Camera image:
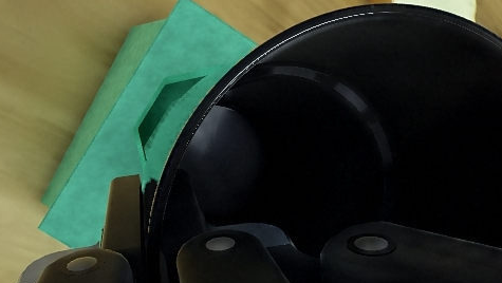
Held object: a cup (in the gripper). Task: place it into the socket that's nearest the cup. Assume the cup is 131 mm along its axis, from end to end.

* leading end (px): (210, 157)
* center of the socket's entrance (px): (209, 141)
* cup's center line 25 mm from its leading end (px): (225, 165)
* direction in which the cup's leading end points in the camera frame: [-0.19, -0.15, 0.97]
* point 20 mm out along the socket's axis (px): (214, 142)
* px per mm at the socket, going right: 2.4
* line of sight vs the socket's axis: 5 degrees
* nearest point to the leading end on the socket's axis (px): (211, 142)
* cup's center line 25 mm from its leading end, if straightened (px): (216, 161)
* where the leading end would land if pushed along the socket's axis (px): (209, 157)

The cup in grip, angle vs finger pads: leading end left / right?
left

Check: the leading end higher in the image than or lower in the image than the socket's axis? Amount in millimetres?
6.4 mm lower

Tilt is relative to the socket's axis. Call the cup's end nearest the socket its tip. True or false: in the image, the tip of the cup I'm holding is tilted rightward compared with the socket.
False

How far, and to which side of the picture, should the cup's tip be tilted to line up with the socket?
8° to the right

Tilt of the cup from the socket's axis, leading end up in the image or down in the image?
up

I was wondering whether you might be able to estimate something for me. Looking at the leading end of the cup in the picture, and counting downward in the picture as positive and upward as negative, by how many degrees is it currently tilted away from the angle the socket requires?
-3°
